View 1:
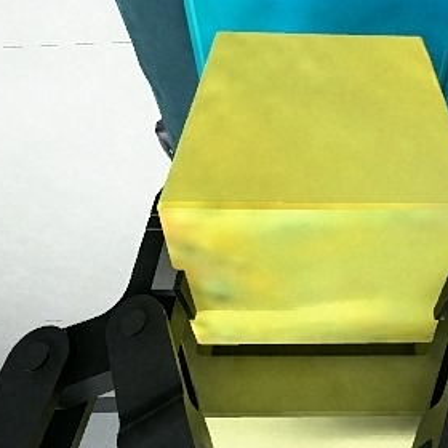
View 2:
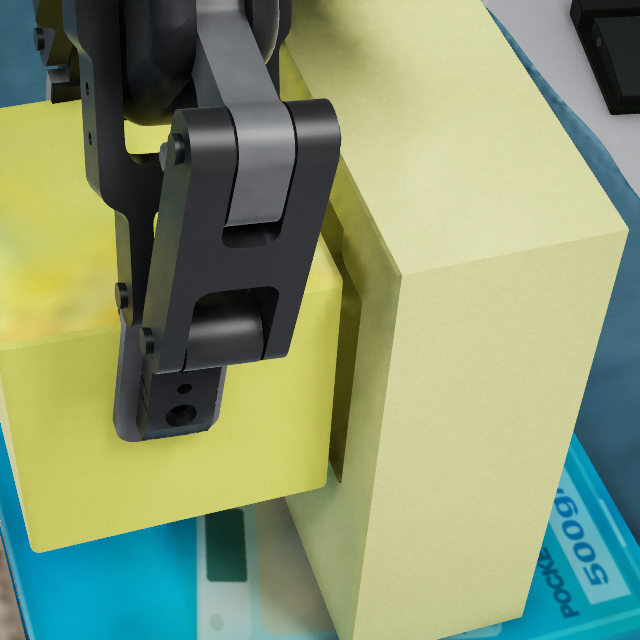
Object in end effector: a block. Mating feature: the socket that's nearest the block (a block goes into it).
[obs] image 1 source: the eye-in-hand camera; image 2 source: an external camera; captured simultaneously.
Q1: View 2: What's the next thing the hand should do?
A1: It's lined up and straight, so guide it straight in.
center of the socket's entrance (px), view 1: (317, 246)
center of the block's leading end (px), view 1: (316, 241)
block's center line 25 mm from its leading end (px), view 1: (318, 199)
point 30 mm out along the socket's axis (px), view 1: (318, 197)
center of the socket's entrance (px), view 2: (300, 272)
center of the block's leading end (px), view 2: (289, 276)
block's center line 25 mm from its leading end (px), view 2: (184, 298)
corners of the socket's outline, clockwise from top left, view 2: (258, 52), (365, 274), (341, 489), (250, 272)
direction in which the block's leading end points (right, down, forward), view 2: [0.95, -0.21, 0.23]
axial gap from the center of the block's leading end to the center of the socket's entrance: 2.6 mm
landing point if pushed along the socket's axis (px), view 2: (300, 274)
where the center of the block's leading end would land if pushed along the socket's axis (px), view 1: (316, 245)
